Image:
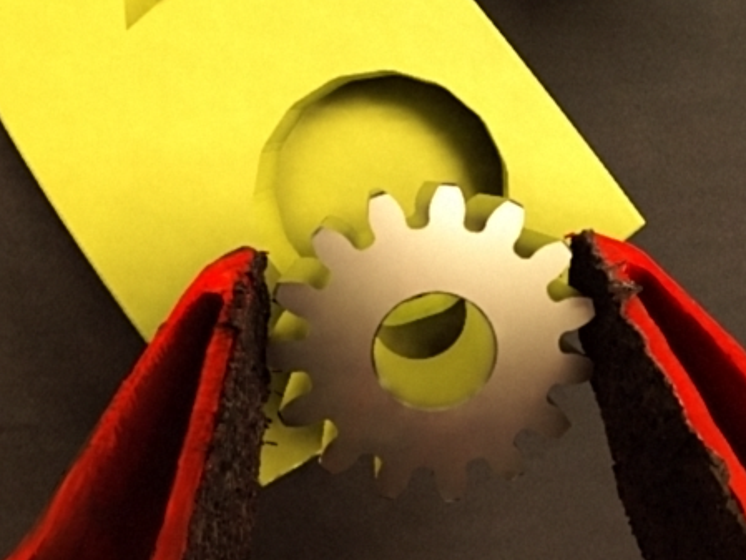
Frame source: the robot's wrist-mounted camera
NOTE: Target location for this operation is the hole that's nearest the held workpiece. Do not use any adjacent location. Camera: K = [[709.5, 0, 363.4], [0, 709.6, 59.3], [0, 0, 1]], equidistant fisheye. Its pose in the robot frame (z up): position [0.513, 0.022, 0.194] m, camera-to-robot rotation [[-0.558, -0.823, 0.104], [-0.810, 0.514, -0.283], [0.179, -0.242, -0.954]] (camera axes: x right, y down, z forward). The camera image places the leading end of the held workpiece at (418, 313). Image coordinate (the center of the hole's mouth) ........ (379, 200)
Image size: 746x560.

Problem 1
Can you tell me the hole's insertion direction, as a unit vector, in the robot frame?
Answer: [-0.03, -0.34, -0.94]
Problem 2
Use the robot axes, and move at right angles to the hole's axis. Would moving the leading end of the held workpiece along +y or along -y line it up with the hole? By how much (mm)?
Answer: 3.9 mm -y
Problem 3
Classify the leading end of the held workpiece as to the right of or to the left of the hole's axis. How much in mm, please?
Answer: 7.0 mm right
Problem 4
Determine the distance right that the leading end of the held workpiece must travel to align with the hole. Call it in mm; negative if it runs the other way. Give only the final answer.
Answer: -7.0
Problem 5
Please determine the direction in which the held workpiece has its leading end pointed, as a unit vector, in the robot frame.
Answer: [-0.03, -0.19, -0.98]
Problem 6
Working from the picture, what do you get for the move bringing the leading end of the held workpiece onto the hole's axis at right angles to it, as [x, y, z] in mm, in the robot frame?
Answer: [18.3, -3.9, 0.8]
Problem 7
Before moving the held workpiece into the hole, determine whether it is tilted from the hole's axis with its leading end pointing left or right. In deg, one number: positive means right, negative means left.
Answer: -7.4
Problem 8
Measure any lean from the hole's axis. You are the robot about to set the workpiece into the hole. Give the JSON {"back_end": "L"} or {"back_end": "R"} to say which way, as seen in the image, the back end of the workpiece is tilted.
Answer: {"back_end": "R"}
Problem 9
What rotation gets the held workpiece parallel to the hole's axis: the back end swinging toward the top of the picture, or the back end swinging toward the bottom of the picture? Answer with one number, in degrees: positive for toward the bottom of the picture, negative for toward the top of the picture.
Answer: 4.7
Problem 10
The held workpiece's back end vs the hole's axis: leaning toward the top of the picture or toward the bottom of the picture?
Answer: Up
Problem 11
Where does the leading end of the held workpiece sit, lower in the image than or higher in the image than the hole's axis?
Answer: Lower
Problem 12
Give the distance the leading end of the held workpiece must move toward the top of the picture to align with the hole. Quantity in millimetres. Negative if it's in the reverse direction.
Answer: 17.3
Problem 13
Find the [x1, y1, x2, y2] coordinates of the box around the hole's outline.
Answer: [253, 71, 509, 325]
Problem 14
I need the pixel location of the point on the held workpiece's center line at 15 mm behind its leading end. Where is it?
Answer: (427, 334)
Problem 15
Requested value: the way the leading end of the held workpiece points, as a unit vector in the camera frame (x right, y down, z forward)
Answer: [0.00, 0.16, 0.99]
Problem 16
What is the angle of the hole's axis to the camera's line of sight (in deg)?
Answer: 9.1
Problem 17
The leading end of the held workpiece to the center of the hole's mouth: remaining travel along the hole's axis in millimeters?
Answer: Can't tell exactly when looking along the axis: about 0 to 12 mm. A look from the side would settle it.
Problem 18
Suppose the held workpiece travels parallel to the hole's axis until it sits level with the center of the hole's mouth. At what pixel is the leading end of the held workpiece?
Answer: (421, 302)
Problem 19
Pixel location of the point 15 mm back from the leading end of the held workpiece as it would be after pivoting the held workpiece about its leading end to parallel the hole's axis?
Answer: (413, 343)
